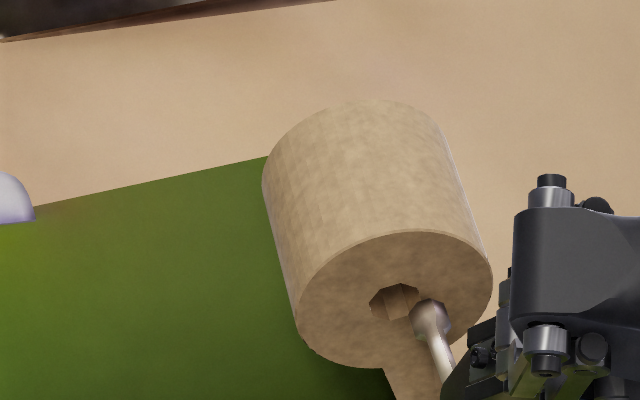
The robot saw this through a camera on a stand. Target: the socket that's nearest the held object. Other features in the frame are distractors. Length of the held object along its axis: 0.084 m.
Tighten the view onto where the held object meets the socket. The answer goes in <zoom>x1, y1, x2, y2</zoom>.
<zoom>280, 180, 500, 400</zoom>
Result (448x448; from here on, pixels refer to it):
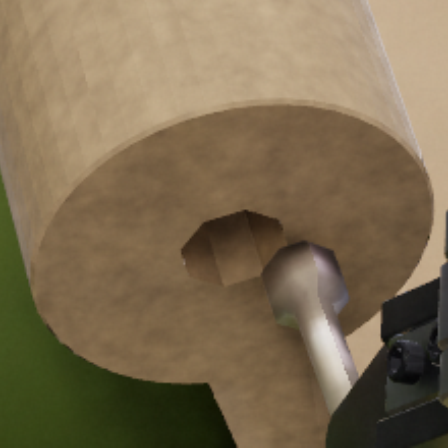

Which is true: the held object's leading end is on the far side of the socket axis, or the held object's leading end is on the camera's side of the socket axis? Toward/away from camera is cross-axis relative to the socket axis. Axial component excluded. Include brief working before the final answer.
Leading end at (297, 265), socket at (234, 248)
Gap along the axis ≈ 0.8 mm
Pushed straight in, it lands at (295, 260)
Its miss has a component of 29.8 px away from the camera
Scale that way ≈ 4.8 px/mm
Offset = 29.8 / 4.8 = 6.2 mm
So: far side

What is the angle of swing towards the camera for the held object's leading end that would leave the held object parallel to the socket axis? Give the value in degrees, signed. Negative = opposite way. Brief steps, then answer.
If it were straight, the held object would be seen about 50° from end-on
It's seen about 46° from end-on
Its tail end leans 50 - 46 = 4° towards the camera, so its leading end points away from the camera
So: 4

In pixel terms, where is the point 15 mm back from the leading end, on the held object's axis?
(325, 342)

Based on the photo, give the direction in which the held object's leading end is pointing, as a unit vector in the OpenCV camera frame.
[-0.21, -0.64, 0.74]

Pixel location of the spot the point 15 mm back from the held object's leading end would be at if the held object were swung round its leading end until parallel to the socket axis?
(323, 347)
